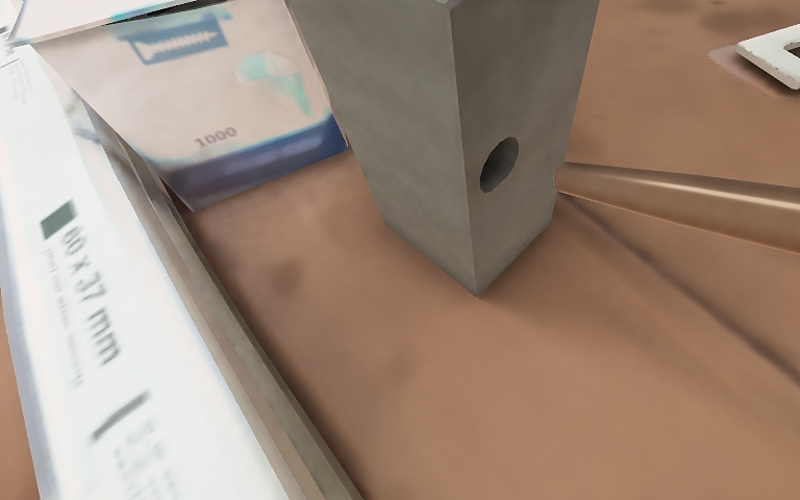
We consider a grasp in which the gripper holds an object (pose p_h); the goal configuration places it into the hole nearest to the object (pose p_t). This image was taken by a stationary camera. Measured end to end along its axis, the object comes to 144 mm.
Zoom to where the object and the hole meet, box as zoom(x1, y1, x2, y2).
zoom(390, 0, 800, 410)
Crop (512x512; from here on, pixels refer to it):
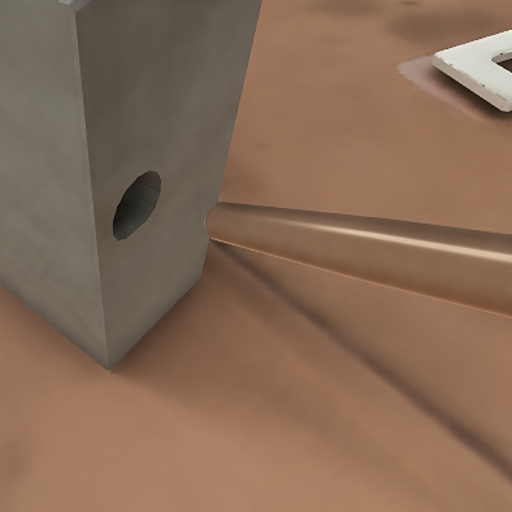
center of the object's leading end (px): (209, 219)
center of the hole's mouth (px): (137, 206)
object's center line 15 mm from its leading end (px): (315, 239)
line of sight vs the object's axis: 61°
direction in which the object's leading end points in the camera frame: [-0.60, -0.32, 0.73]
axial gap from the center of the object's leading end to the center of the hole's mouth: 12.4 mm
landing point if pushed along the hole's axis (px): (144, 186)
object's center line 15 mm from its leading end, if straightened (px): (306, 267)
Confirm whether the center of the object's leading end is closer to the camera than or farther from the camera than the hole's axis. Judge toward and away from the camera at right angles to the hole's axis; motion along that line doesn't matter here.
closer
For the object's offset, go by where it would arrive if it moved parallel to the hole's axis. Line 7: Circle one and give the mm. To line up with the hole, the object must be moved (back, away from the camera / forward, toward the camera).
Back, away from the camera, 1.5 mm
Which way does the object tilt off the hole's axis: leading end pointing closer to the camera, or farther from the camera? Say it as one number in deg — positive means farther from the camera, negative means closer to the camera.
12
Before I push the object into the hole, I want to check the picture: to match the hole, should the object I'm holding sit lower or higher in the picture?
lower
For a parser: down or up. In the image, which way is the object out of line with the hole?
up
